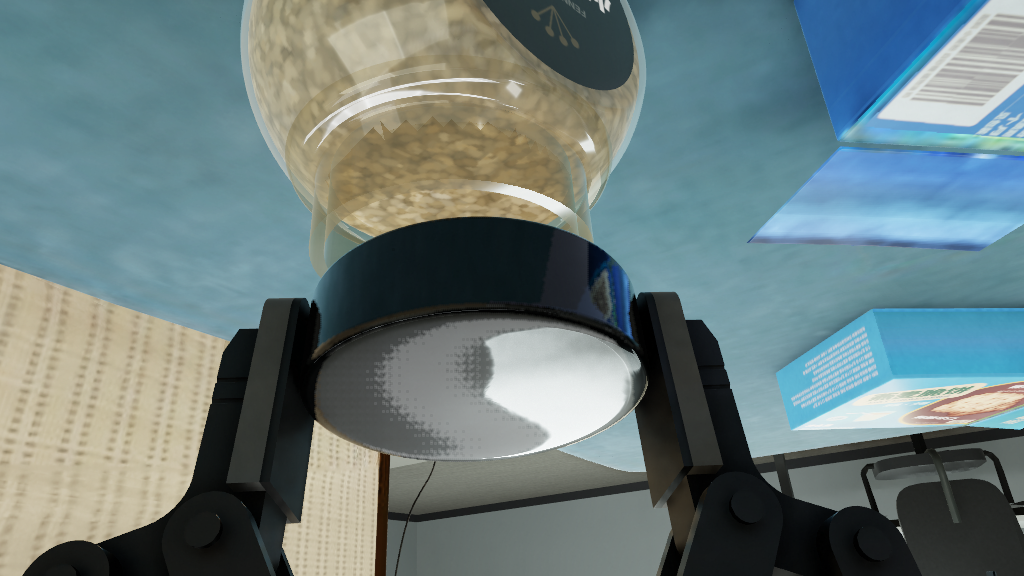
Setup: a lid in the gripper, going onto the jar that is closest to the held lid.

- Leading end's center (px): (476, 320)
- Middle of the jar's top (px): (454, 262)
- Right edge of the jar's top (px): (593, 259)
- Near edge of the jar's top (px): (449, 178)
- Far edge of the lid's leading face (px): (476, 391)
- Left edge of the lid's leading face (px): (314, 324)
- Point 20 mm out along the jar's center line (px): (456, 347)
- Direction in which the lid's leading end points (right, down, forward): [-0.06, -0.81, 0.58]
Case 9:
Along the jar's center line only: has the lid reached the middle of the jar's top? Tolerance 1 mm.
No
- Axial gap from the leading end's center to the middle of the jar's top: 14.2 mm
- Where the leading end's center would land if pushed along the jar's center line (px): (474, 261)
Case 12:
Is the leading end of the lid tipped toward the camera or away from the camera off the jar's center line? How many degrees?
9° away
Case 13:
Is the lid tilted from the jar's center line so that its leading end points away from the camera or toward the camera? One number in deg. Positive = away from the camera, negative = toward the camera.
9
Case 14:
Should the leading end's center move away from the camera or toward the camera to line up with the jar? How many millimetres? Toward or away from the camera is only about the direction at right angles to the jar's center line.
0.3 mm away
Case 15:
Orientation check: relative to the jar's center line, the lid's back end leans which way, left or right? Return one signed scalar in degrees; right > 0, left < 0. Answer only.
0
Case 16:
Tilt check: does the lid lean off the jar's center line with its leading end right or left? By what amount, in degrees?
0°
